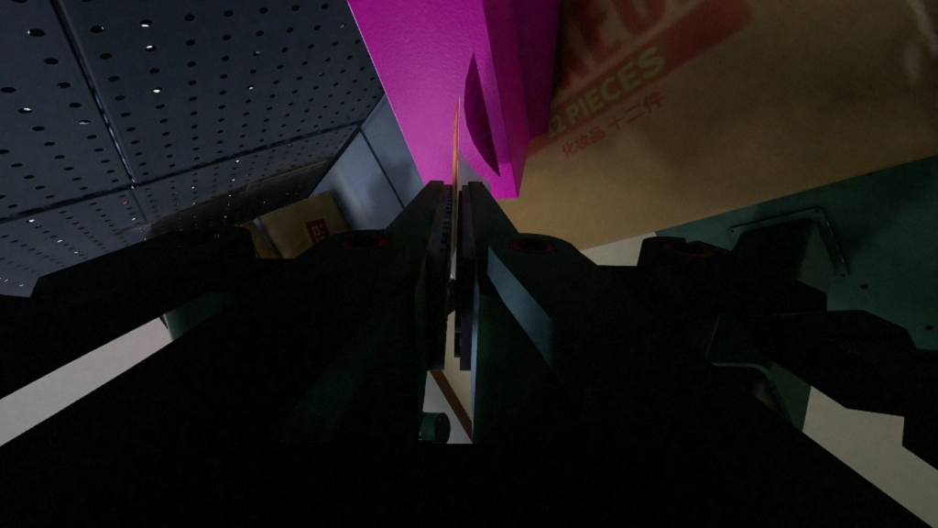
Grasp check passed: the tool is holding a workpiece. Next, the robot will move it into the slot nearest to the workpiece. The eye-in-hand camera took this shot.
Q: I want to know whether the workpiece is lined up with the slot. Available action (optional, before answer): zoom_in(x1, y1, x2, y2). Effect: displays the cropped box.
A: zoom_in(350, 0, 580, 230)
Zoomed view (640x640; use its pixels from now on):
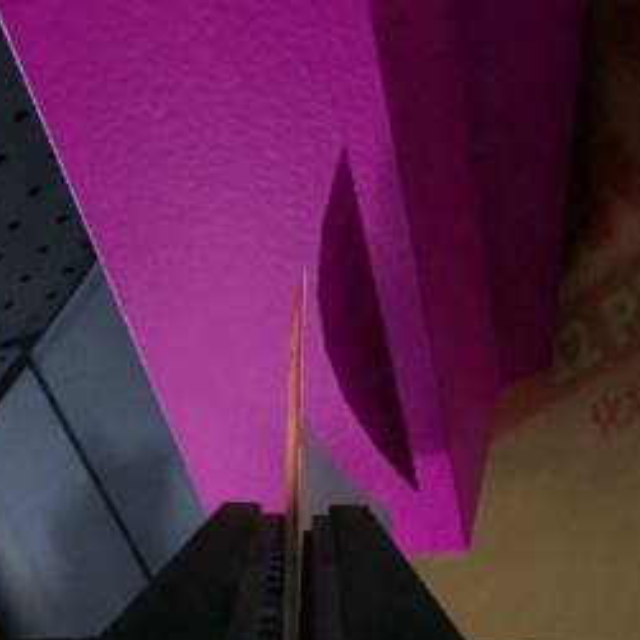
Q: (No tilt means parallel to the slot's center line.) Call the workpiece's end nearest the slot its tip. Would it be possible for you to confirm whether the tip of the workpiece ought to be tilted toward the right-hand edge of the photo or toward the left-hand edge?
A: It ought to be tilted toward the right-hand edge.
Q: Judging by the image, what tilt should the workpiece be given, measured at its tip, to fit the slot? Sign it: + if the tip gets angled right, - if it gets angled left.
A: 16°
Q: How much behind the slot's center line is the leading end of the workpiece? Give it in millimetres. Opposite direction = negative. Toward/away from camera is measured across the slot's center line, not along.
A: 0.0
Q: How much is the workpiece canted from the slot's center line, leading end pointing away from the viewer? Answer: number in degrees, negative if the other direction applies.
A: -13
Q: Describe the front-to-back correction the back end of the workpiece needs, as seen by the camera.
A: Leaning toward the camera
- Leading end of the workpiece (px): [329, 411]
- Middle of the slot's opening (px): [356, 346]
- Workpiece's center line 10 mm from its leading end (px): [328, 474]
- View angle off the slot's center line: 35°
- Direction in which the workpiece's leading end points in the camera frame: [0.01, -0.94, 0.34]
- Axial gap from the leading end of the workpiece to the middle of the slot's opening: 15.7 mm
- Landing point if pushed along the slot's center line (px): [352, 345]
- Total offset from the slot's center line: 0.5 mm
